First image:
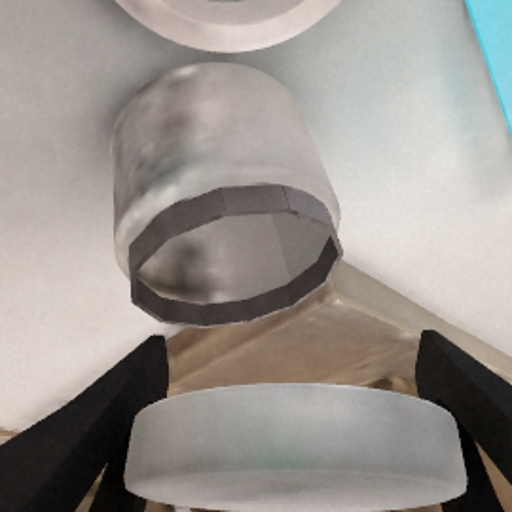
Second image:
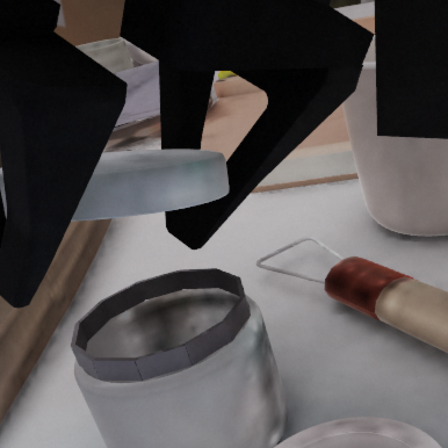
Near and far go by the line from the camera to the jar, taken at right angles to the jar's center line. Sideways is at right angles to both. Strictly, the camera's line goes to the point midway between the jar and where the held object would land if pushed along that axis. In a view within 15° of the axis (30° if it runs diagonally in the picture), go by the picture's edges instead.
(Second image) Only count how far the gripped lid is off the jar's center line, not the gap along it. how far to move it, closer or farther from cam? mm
farther, 6 mm

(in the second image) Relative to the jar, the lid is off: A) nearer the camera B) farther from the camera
A

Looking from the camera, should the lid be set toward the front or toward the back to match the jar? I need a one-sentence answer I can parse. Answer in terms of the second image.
It should be set toward the back.

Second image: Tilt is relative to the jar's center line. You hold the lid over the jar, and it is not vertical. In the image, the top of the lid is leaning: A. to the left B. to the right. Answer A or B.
B

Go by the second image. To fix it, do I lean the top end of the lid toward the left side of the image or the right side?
Left side

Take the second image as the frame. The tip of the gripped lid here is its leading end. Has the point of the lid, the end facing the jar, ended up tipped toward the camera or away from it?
Toward the camera

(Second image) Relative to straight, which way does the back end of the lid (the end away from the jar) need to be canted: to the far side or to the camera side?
Camera side
